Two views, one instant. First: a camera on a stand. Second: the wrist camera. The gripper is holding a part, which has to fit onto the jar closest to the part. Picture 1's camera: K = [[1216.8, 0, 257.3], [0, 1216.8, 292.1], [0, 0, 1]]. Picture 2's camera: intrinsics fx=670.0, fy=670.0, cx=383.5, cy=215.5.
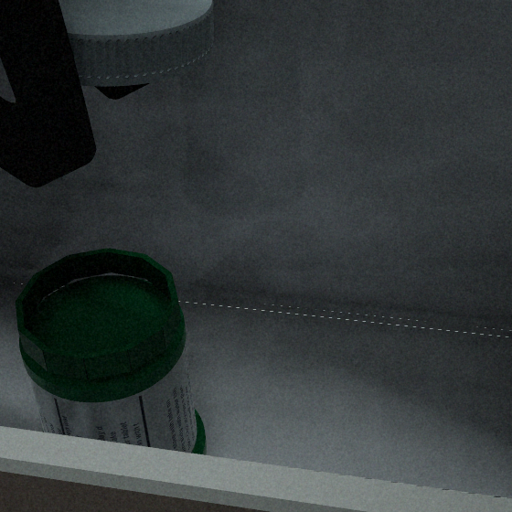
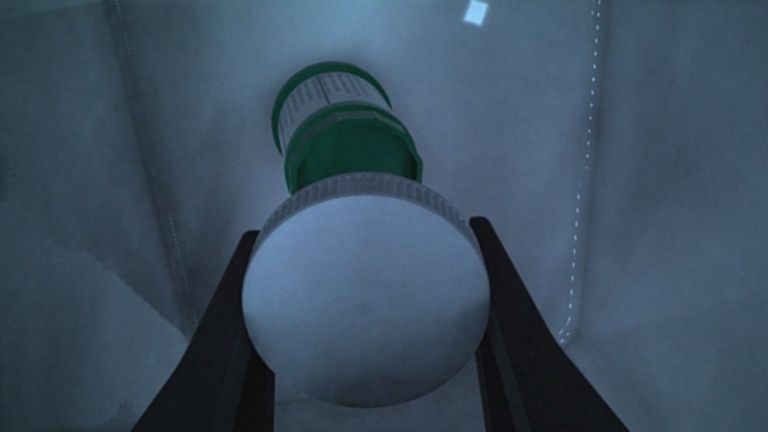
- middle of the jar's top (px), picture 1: x=96, y=300
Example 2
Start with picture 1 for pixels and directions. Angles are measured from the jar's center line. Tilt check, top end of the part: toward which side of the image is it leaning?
Right
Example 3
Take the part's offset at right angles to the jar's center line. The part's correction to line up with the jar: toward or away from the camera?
Toward
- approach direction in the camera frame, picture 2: [-0.20, -0.44, 0.87]
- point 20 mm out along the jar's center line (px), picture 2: x=372, y=216
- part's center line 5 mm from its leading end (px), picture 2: x=366, y=296
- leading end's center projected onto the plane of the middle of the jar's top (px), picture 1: x=141, y=280
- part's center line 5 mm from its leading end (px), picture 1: x=102, y=17
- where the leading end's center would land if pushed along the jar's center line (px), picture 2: x=324, y=158
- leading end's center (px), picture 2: x=367, y=282
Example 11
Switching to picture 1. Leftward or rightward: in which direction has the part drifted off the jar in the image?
Rightward
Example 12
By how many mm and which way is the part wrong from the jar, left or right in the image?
10 mm right
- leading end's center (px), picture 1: x=102, y=43
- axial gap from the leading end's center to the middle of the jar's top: 59 mm
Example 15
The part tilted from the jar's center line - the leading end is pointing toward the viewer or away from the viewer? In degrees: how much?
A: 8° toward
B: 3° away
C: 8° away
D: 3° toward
A
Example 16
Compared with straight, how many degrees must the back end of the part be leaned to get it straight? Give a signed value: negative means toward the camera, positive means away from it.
-8°
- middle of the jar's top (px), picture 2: x=358, y=182
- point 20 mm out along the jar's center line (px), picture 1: x=82, y=227
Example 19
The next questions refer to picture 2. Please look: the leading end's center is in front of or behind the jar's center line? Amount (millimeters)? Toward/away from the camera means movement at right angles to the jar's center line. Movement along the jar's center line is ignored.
9 mm in front
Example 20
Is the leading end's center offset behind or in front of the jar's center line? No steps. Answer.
in front
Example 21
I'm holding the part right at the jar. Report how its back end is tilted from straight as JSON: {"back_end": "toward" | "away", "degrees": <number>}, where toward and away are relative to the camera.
{"back_end": "toward", "degrees": 7}
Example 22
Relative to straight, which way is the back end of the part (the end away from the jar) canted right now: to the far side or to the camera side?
Camera side
